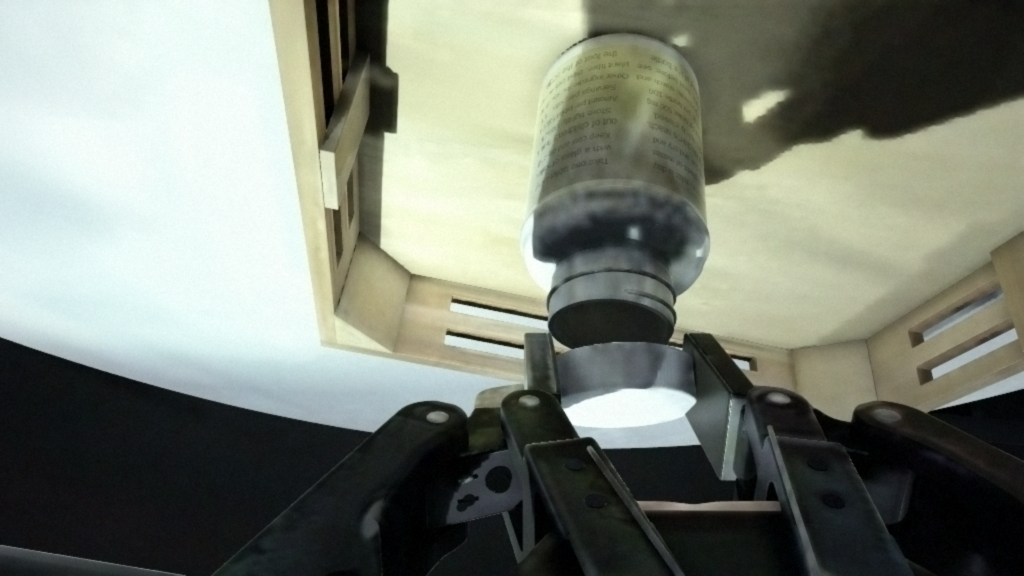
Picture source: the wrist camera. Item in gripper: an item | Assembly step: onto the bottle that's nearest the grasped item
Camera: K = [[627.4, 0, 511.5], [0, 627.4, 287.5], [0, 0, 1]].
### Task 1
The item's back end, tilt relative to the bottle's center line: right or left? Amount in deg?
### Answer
Right, 5.8°
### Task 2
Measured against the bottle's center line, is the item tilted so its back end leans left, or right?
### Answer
Right
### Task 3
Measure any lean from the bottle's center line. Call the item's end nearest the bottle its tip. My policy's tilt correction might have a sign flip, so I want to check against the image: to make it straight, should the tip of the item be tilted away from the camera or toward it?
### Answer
The tip should be tilted away from the camera.
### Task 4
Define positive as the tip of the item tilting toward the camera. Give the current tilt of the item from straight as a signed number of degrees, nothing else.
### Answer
6.2
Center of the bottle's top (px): (609, 330)
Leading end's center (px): (617, 368)
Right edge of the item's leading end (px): (693, 364)
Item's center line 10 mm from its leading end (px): (619, 404)
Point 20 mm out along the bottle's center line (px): (607, 397)
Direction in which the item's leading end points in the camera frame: [0.00, -0.90, 0.44]
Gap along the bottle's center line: 11.6 mm
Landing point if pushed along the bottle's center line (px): (618, 330)
